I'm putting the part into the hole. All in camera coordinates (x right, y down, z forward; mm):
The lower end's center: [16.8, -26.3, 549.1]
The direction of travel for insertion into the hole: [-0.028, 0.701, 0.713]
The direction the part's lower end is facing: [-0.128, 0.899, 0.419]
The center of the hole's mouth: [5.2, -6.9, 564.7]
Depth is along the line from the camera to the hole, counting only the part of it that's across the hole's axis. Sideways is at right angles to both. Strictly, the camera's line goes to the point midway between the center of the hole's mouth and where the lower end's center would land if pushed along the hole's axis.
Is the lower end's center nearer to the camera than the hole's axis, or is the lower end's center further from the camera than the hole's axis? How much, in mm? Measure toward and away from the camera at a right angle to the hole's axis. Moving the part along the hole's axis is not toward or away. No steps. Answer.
Further, 3.5 mm

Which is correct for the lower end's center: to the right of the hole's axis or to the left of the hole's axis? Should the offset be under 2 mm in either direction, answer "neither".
Right

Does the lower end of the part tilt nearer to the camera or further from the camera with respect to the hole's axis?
Nearer

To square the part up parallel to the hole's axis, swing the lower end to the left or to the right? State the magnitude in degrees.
Right, 5°
